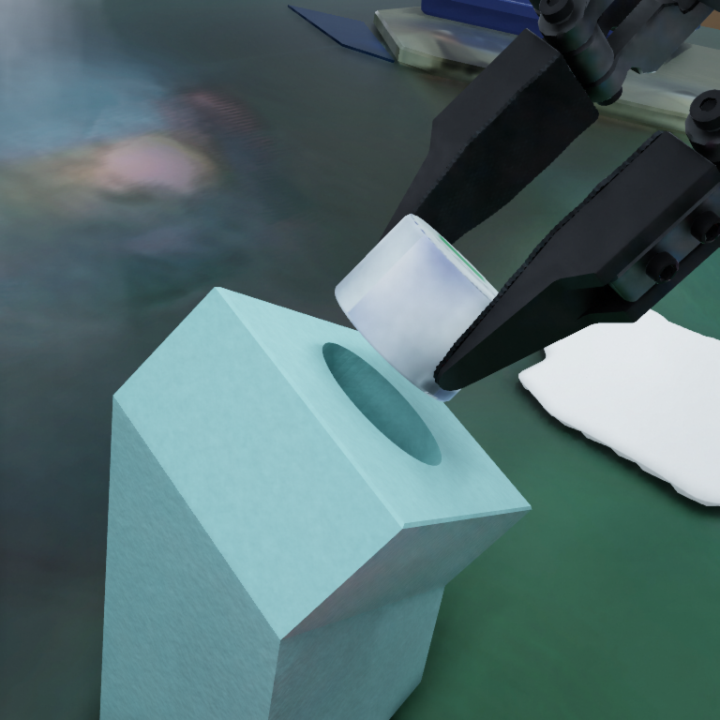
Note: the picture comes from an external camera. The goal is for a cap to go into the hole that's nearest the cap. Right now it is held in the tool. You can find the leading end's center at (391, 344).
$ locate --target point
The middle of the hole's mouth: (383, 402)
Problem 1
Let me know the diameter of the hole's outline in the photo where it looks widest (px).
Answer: 166
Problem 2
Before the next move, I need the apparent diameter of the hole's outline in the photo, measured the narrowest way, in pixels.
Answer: 41
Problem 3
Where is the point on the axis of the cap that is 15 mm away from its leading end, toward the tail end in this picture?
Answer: (444, 292)
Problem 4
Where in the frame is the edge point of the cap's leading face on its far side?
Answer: (402, 336)
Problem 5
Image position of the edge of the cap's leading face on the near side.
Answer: (379, 354)
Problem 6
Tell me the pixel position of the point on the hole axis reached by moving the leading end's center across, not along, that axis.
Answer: (420, 366)
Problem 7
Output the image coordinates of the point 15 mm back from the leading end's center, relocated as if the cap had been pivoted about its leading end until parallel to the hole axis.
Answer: (444, 292)
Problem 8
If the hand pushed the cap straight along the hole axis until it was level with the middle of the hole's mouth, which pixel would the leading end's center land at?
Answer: (354, 381)
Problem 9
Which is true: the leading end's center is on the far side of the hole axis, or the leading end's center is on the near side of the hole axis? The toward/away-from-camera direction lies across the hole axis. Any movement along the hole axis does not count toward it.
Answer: near side
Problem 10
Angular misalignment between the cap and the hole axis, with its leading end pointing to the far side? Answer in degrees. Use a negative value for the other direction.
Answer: -1
